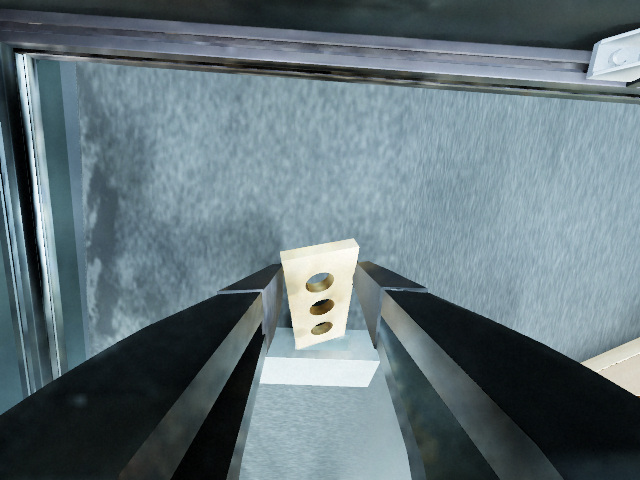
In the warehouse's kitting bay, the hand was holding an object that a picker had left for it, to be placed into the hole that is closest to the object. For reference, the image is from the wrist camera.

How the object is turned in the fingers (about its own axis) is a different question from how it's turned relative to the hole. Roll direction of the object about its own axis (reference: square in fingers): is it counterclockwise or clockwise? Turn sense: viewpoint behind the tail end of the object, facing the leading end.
Counterclockwise
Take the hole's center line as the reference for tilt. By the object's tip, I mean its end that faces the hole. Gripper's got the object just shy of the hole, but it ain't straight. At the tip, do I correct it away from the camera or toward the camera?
Away
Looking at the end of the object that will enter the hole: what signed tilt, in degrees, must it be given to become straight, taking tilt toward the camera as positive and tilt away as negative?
-2°
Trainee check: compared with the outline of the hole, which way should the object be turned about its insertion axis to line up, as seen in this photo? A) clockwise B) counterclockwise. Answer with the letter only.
A
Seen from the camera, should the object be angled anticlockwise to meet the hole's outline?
No
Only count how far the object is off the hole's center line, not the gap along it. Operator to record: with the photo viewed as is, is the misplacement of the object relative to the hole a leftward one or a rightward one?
Leftward
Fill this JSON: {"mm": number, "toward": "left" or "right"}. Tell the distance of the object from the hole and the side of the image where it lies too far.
{"mm": 2.0, "toward": "left"}
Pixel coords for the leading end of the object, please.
(319, 338)
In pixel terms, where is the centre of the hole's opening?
(323, 341)
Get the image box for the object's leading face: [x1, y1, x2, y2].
[295, 327, 344, 349]
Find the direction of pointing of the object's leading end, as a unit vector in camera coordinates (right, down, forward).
[0.00, 0.76, 0.65]
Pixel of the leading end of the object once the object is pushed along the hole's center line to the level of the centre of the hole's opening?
(319, 341)
